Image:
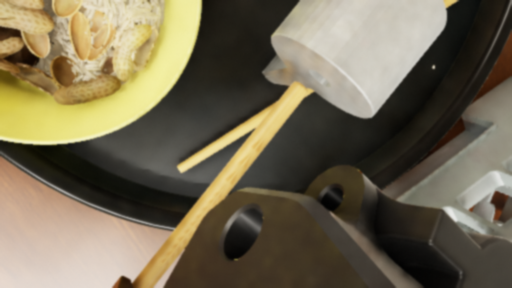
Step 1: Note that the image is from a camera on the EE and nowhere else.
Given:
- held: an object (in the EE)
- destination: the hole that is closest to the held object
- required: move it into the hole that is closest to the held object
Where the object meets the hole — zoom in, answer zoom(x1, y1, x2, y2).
zoom(250, 30, 360, 140)
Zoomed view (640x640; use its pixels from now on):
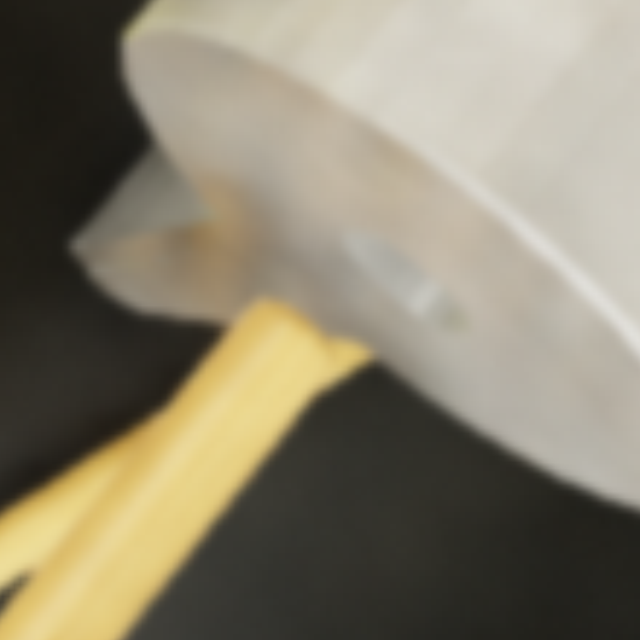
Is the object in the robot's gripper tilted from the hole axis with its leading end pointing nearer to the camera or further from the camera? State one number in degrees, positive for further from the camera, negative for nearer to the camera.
1
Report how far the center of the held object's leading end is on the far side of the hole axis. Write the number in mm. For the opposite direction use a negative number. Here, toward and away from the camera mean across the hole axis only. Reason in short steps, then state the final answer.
Leading end at (301, 324), hole at (406, 283)
Gap along the axis ≈ 5.6 mm
Pushed straight in, it lands at (354, 259)
Its miss has a component of 15.0 px further from the camera
Scale that way ≈ 3.7 px/mm
Offset = 15.0 / 3.7 = 4.1 mm
Answer: 4.1
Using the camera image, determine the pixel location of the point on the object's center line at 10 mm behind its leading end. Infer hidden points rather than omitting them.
(209, 439)
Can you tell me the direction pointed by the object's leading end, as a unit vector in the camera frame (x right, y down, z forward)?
[0.62, -0.78, 0.01]
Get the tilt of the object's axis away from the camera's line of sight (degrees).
78
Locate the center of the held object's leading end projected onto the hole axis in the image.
(353, 349)
